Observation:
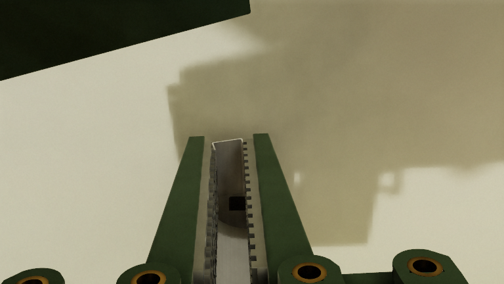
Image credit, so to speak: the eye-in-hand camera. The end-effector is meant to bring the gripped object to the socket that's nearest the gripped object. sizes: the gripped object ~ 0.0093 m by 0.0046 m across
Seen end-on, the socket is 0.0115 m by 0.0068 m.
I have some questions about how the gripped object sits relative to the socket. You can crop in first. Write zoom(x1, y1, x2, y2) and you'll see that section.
zoom(180, 120, 290, 230)
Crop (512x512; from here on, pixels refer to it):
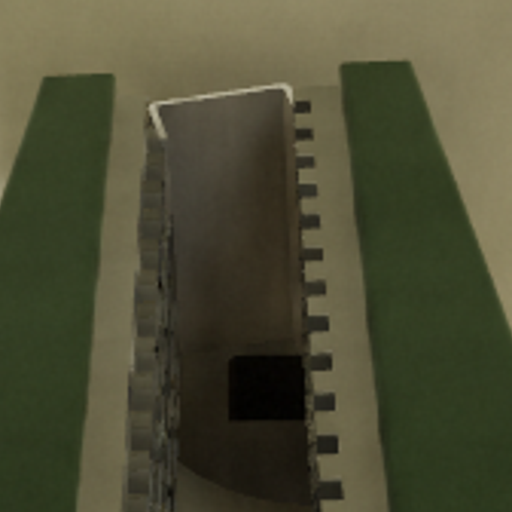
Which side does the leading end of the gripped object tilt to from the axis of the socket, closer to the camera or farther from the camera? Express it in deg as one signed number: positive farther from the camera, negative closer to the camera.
-4
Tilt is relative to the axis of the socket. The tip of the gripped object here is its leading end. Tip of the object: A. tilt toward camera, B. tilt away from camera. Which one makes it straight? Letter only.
B
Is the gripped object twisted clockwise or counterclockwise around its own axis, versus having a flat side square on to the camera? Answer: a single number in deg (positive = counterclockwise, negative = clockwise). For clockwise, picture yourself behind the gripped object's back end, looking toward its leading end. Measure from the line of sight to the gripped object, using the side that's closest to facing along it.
10
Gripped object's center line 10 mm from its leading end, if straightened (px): (237, 243)
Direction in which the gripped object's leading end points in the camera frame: [0.03, 0.87, 0.50]
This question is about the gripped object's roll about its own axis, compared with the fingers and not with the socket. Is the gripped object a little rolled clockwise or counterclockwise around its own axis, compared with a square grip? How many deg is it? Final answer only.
11° counterclockwise
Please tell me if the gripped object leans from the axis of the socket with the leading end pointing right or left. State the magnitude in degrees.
2° right
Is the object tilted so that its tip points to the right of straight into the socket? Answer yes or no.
yes
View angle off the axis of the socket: 50°
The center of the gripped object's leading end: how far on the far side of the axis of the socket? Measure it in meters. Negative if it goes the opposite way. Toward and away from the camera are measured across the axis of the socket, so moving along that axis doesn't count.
0.0004
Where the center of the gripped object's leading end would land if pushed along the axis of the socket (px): (239, 383)
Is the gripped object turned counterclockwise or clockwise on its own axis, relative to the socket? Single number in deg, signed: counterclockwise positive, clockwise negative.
12
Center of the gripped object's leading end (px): (238, 363)
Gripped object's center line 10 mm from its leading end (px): (232, 237)
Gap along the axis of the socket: 0.0017 m
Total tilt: 5°
